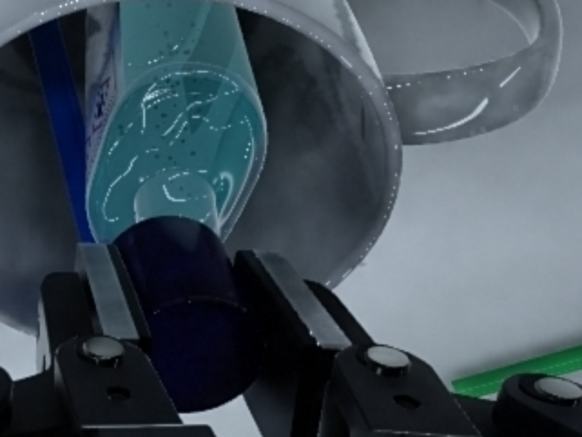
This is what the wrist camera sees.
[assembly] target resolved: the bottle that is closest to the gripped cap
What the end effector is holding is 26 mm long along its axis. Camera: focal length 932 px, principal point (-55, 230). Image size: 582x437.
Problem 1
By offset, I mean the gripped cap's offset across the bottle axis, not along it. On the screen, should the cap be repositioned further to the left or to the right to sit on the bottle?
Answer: It should be repositioned further to the right.
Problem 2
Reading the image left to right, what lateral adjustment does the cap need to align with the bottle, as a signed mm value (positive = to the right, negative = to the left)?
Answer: +3.4 mm
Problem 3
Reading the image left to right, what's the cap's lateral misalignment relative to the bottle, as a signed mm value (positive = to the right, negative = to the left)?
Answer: -3.4 mm
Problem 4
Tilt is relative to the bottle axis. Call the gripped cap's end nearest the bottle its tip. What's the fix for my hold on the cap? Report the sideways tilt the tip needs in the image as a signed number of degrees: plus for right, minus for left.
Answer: 7.0°
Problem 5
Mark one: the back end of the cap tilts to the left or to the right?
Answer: right
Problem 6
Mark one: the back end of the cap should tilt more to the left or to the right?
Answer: left
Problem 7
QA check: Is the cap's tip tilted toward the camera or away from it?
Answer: The tip is tilted 9.7° away from the camera.
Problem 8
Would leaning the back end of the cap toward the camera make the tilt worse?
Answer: Yes
